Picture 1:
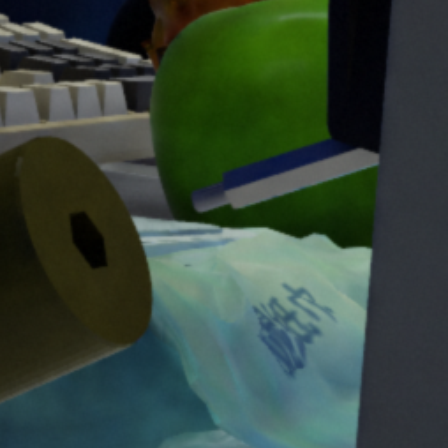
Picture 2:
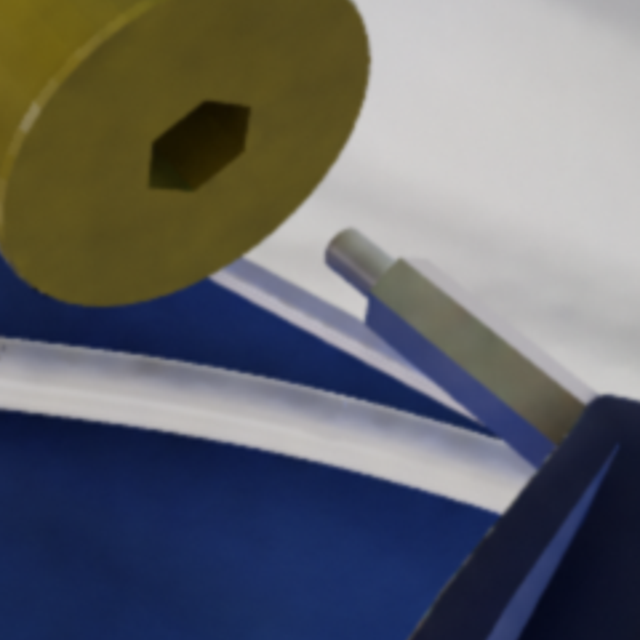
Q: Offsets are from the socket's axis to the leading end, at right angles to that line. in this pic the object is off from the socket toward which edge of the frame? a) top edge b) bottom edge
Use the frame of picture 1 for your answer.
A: b
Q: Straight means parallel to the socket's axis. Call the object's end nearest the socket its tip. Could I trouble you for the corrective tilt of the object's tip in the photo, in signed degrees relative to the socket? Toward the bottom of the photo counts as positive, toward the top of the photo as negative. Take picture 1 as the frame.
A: +6.3°
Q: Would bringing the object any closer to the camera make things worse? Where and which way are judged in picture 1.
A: No
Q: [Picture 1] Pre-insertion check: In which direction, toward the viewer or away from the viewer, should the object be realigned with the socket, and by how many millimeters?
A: Toward the viewer, 2.9 mm
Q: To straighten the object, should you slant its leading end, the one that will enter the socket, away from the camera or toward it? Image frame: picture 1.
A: away
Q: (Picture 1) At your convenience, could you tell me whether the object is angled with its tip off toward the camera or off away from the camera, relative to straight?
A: Toward
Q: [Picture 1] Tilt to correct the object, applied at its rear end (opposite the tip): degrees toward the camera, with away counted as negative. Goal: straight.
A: 3.8°
